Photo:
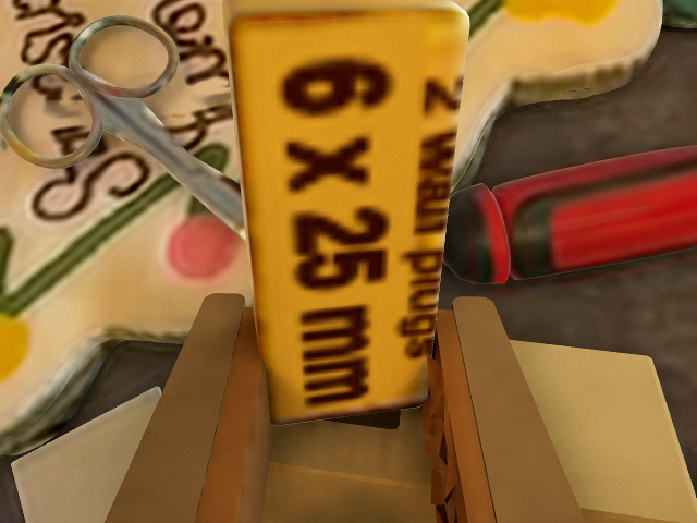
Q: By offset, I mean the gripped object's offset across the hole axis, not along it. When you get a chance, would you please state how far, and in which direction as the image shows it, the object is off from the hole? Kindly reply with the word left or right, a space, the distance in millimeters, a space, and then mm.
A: right 2.3 mm

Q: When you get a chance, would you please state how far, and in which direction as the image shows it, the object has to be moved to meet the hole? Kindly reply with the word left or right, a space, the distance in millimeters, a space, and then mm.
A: left 2.3 mm

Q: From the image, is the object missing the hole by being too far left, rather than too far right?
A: No

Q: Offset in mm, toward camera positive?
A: 3.7 mm

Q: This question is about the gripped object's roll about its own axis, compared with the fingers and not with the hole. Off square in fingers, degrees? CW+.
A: -11°

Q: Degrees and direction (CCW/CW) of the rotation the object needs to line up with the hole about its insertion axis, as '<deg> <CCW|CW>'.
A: 20 CW

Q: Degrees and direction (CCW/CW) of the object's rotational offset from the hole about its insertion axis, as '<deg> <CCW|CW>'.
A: 20 CCW
